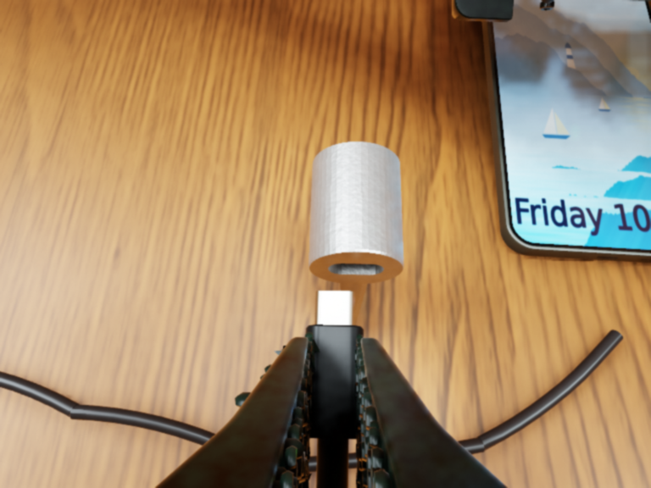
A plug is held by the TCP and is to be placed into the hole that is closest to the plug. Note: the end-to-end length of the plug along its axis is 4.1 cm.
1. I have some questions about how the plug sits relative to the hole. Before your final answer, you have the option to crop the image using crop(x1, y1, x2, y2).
crop(150, 128, 510, 488)
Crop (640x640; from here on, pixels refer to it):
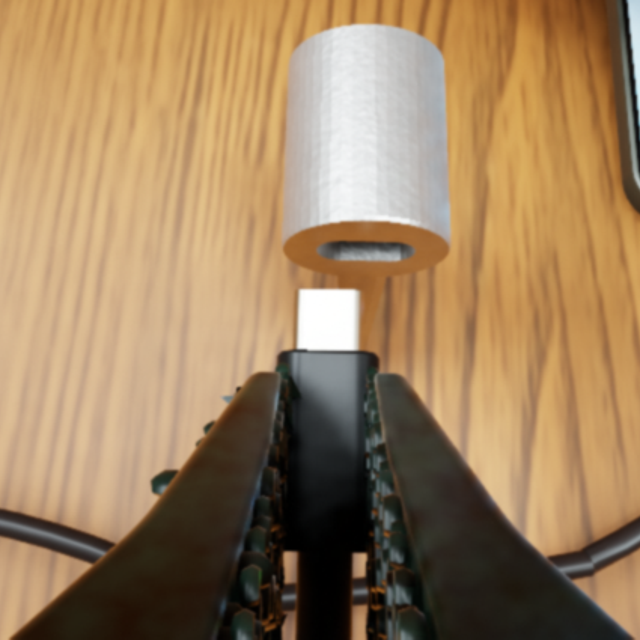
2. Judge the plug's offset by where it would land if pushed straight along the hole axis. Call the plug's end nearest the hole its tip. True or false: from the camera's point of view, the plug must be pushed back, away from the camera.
True
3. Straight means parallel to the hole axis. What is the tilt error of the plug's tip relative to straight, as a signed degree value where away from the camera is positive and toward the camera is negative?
-4°
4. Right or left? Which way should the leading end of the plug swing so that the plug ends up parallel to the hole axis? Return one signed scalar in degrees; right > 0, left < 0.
0
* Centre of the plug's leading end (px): (329, 291)
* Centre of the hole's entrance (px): (365, 251)
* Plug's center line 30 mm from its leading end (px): (324, 561)
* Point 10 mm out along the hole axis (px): (365, 326)
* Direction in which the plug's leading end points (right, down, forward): [0.02, -0.95, 0.32]
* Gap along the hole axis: 7.8 mm
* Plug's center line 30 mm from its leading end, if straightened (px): (324, 561)
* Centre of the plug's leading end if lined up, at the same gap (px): (365, 309)
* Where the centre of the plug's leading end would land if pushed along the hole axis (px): (330, 230)
